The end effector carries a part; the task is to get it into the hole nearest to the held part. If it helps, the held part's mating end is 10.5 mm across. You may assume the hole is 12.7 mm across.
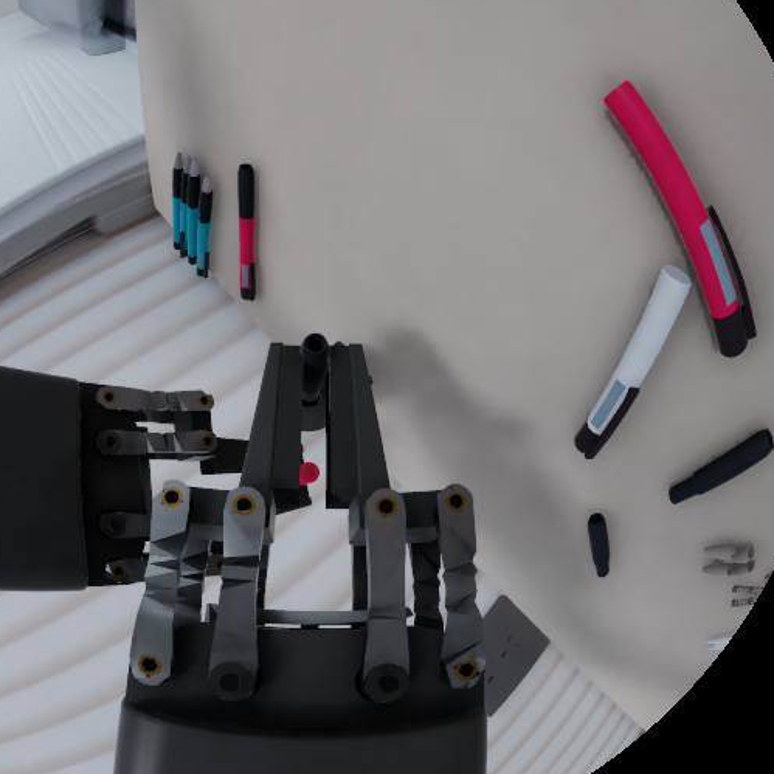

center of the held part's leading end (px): (309, 393)
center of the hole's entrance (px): (308, 393)
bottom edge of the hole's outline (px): (308, 407)
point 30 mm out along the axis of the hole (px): (310, 387)

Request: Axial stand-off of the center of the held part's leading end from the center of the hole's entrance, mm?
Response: Can't tell exactly when looking along the axis: roughly 2 to 21 mm. A side view would settle it.
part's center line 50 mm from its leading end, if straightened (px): (314, 381)
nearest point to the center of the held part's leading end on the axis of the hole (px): (308, 392)

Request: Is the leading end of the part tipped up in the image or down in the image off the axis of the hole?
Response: down

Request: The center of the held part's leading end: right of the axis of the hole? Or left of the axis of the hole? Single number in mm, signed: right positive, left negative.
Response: 0.5

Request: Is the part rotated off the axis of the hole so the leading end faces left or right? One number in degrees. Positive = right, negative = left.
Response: -1

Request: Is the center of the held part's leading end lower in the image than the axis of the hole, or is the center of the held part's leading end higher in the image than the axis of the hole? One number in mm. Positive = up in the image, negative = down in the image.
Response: -0.4

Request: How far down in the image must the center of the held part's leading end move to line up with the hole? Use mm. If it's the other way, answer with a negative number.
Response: -0.4
